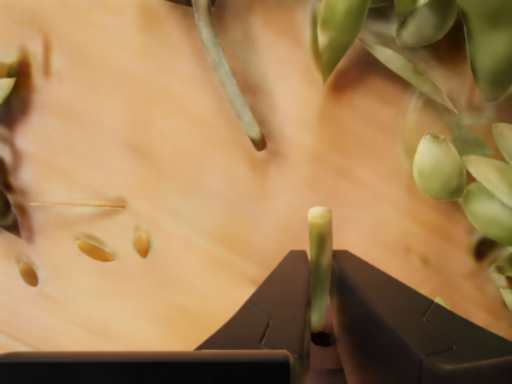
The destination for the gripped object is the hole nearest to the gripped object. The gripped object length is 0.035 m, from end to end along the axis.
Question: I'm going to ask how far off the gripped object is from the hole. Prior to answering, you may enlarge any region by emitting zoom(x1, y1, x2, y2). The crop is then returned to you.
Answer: zoom(230, 180, 400, 350)
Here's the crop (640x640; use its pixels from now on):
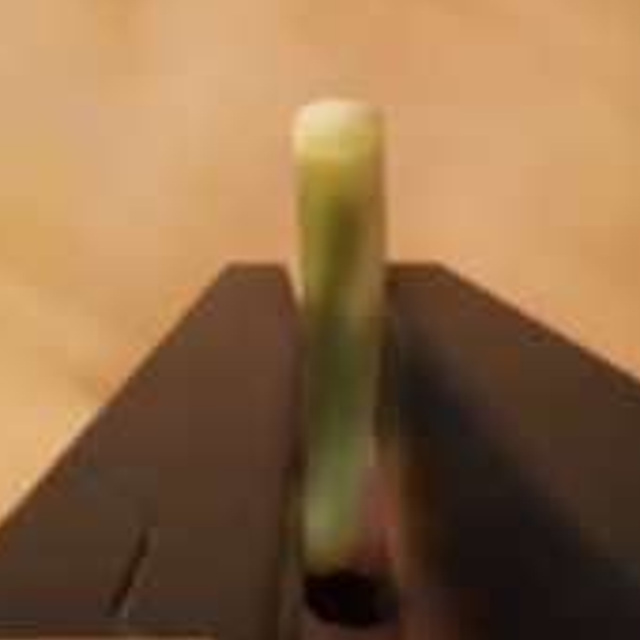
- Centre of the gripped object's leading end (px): (315, 546)
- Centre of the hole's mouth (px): (351, 599)
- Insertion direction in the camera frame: [-0.04, 0.95, 0.30]
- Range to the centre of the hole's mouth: 11.9 cm
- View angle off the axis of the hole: 55°
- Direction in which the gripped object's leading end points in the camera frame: [0.02, 0.86, 0.51]
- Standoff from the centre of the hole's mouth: 1.7 mm
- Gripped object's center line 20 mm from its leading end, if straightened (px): (341, 279)
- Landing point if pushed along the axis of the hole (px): (313, 567)

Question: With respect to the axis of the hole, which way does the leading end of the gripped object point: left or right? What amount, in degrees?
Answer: 1° right

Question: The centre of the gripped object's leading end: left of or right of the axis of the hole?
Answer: Left

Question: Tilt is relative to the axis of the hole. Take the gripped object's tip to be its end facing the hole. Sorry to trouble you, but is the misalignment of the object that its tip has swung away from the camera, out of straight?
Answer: Yes

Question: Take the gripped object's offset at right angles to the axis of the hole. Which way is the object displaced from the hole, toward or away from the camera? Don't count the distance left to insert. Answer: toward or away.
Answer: away
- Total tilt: 13°
